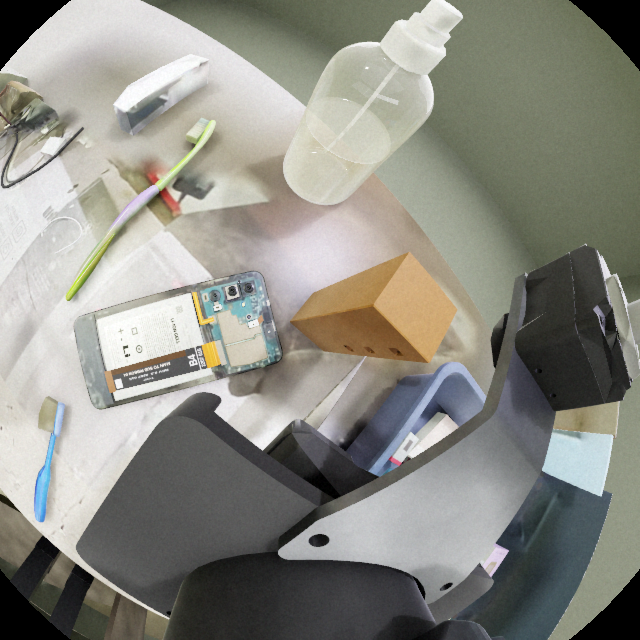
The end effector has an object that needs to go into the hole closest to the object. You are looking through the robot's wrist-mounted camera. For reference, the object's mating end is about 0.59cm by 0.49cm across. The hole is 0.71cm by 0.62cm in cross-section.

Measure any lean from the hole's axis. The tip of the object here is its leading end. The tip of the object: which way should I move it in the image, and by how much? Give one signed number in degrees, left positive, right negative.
3°

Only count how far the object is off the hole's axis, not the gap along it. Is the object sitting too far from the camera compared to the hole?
Yes
